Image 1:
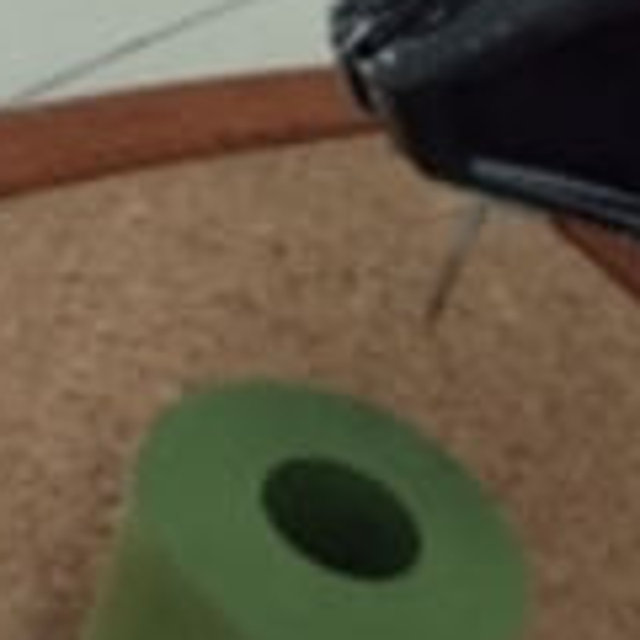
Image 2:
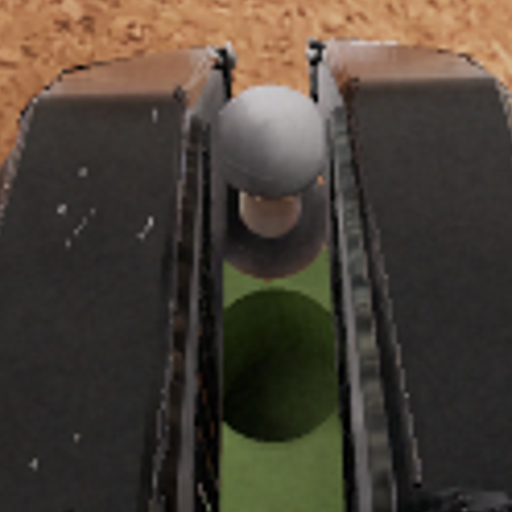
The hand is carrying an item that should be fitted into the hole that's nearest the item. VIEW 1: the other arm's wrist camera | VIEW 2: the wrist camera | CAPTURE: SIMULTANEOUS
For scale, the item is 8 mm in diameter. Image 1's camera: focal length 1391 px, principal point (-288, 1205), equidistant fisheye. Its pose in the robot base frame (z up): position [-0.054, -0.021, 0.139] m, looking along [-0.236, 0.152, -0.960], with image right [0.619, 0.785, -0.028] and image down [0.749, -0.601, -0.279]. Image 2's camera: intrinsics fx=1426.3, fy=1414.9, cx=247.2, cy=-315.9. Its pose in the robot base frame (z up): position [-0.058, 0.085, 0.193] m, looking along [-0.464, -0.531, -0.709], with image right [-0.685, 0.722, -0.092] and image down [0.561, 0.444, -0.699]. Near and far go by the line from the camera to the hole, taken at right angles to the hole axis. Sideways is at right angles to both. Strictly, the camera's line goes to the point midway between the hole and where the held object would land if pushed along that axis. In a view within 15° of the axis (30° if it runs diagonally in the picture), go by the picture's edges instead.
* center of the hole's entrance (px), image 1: (342, 517)
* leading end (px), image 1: (424, 336)
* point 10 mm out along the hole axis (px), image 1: (392, 412)
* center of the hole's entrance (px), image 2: (274, 362)
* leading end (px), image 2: (267, 284)
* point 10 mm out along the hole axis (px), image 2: (263, 314)
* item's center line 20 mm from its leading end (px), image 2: (271, 162)
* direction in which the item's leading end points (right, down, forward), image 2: [0.00, 0.68, 0.73]
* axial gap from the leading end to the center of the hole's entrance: 15.9 mm
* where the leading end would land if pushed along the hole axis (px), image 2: (284, 365)
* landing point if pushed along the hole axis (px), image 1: (343, 509)

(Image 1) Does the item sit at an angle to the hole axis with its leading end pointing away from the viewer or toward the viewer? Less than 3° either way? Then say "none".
toward

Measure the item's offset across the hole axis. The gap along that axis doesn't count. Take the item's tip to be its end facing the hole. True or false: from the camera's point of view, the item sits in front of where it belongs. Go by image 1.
False
